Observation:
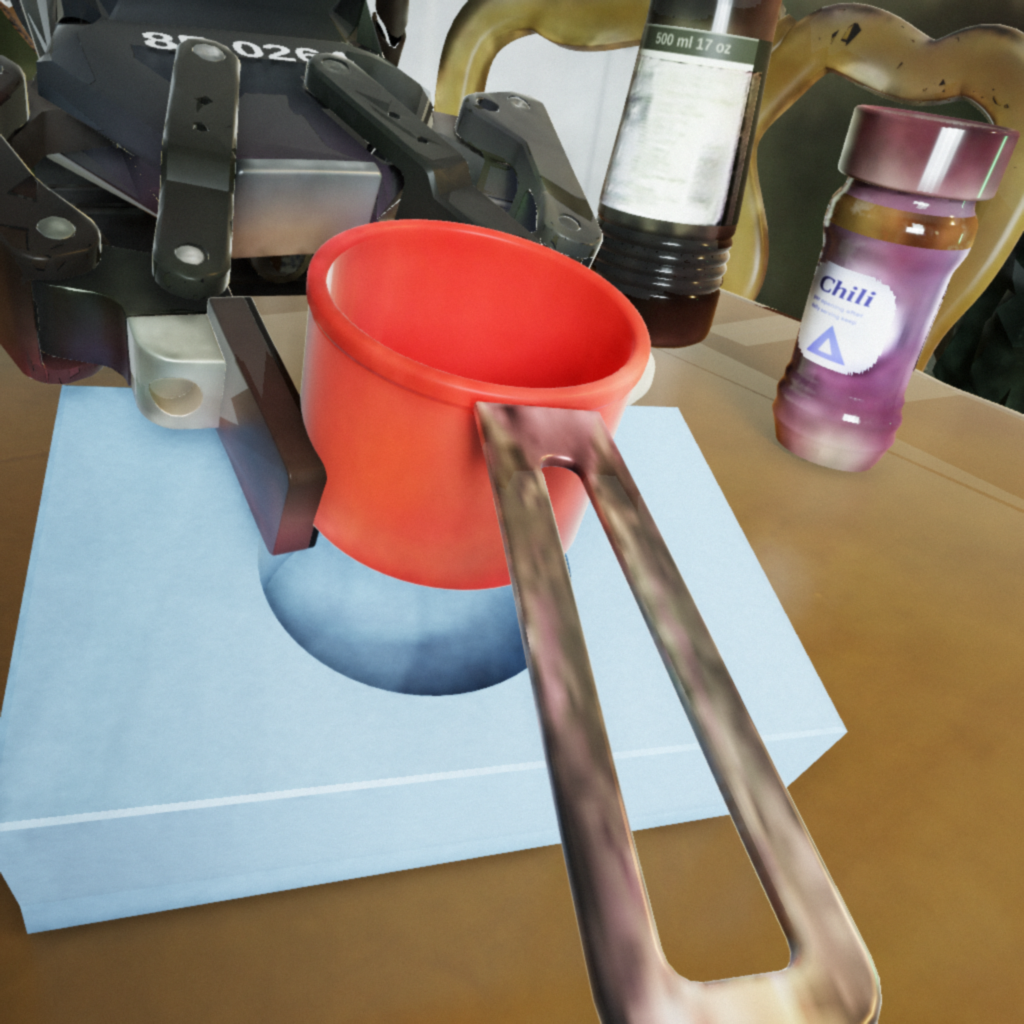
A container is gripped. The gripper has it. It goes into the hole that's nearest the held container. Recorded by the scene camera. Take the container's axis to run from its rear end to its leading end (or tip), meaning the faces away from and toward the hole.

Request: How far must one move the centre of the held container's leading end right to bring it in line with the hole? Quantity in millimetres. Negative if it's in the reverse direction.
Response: -0.3
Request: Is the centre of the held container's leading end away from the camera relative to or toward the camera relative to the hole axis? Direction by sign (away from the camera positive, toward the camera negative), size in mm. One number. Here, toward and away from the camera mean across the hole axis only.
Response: 8.0
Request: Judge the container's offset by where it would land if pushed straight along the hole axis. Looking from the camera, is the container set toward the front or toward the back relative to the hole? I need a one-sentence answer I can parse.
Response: It is set toward the back.
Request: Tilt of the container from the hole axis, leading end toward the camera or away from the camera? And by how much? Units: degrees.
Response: toward, 6°
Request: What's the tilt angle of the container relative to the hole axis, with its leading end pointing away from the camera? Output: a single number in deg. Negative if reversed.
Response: -6
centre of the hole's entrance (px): [421, 556]
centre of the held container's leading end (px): [441, 486]
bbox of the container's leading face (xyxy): [294, 402, 577, 592]
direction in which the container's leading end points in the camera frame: [-0.23, 0.74, 0.64]
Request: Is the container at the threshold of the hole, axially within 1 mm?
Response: no
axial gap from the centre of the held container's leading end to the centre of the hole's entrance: 9.9 mm
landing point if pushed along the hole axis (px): [431, 524]
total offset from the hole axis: 8.0 mm
